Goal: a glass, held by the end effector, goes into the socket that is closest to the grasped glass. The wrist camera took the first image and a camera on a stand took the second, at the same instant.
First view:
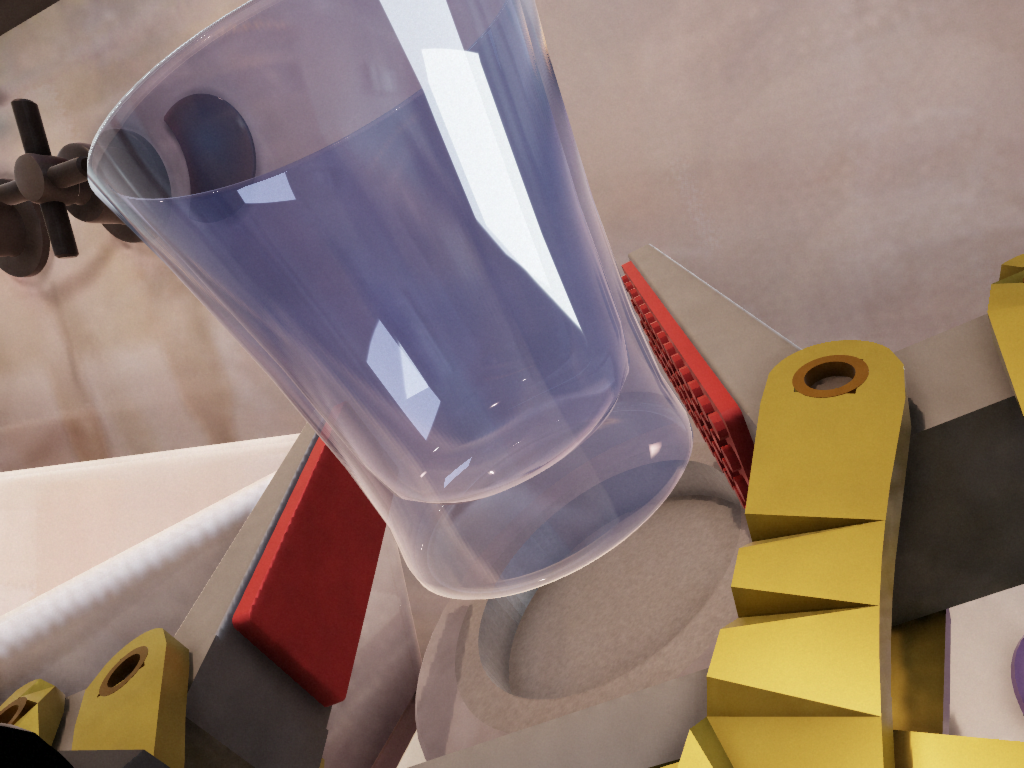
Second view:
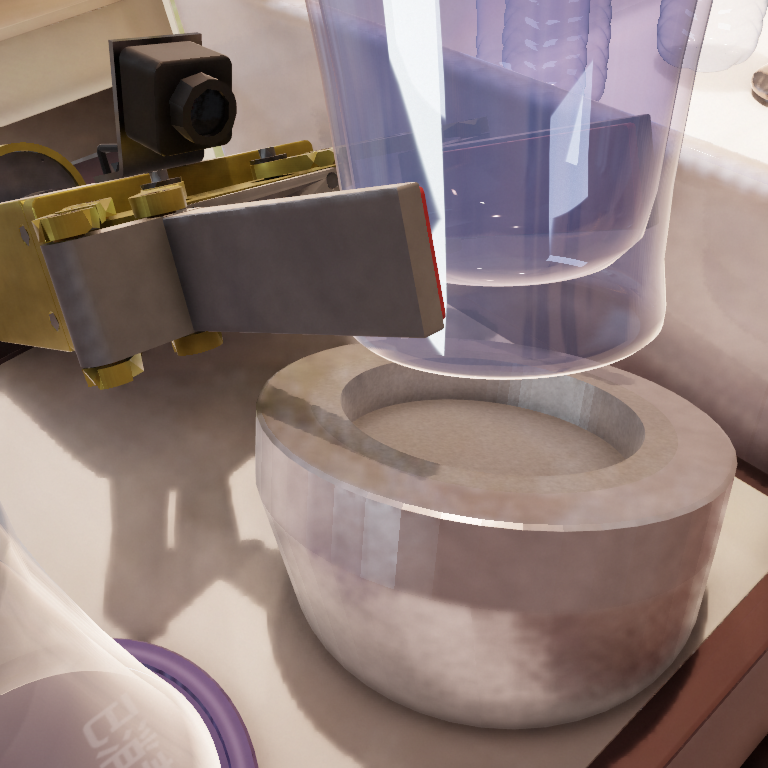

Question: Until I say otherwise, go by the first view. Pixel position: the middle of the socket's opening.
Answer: (598, 560)
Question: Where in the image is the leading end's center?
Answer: (548, 489)
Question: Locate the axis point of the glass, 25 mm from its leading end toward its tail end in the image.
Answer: (490, 387)
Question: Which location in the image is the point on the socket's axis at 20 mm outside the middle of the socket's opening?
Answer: (544, 490)
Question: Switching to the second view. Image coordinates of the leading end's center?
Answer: (501, 318)
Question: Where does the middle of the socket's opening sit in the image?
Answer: (490, 406)
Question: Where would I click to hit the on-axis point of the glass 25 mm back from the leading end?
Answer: (502, 195)
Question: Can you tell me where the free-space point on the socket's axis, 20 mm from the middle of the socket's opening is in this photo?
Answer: (501, 315)
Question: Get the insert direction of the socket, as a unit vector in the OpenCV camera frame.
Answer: [-0.07, 0.93, 0.35]
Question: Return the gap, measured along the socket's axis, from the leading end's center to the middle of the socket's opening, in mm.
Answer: 19.6
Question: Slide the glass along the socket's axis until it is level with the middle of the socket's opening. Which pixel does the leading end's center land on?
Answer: (490, 407)
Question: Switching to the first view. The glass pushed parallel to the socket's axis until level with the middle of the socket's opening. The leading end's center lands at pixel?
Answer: (601, 557)
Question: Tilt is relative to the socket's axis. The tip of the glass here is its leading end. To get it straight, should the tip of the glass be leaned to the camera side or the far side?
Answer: Lean it 5° to the camera side.
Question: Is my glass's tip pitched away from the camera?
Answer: Yes.
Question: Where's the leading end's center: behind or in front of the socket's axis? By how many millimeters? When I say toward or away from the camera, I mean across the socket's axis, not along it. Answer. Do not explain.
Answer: 0.3 mm behind
